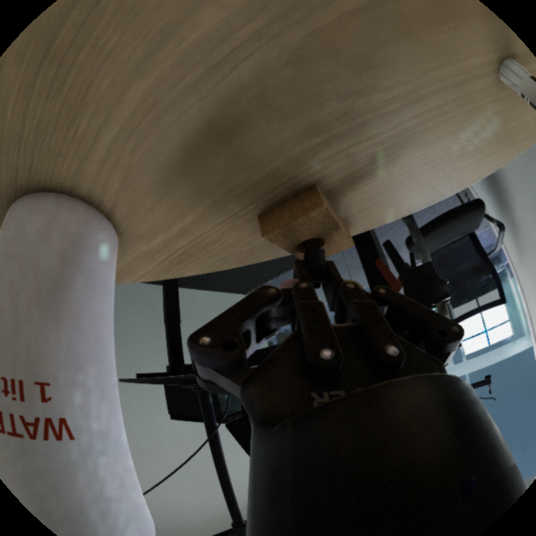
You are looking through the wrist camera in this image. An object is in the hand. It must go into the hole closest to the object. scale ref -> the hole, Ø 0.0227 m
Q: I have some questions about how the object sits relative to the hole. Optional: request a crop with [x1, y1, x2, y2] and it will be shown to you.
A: [260, 210, 360, 310]
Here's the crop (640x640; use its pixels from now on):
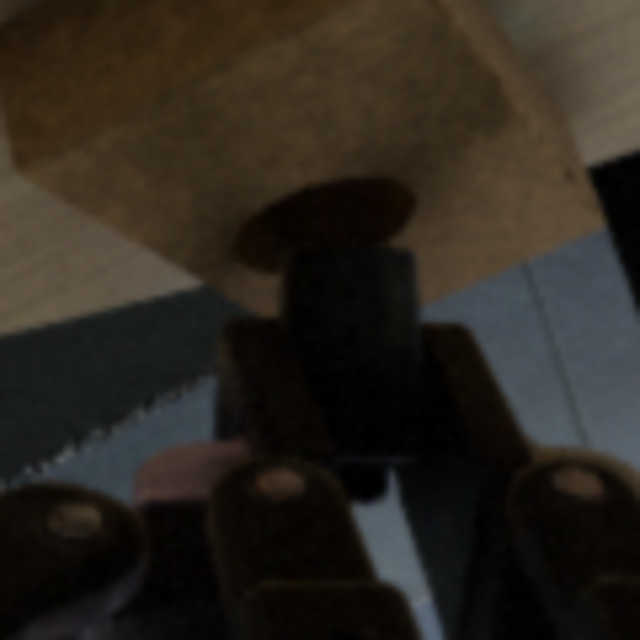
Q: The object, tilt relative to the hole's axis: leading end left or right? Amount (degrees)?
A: 18° right
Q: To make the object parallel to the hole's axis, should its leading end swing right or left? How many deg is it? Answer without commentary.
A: 18° left
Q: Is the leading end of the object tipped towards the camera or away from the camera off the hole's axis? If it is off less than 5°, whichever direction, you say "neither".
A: Towards
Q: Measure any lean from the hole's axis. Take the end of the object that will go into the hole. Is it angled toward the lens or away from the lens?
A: Toward the lens
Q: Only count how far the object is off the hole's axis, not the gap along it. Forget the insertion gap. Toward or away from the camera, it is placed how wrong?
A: Too much toward the camera
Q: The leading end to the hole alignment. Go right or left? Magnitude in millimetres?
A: 2 mm left
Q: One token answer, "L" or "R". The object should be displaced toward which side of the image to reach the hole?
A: L
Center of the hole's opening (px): (324, 227)
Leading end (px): (349, 250)
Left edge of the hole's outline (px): (232, 257)
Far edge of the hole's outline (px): (337, 266)
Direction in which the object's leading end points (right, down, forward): [0.01, -1.00, -0.02]
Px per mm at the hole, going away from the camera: 3.7
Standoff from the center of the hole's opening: 5 mm
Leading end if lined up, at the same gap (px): (337, 267)
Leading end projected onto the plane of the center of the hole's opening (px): (336, 210)
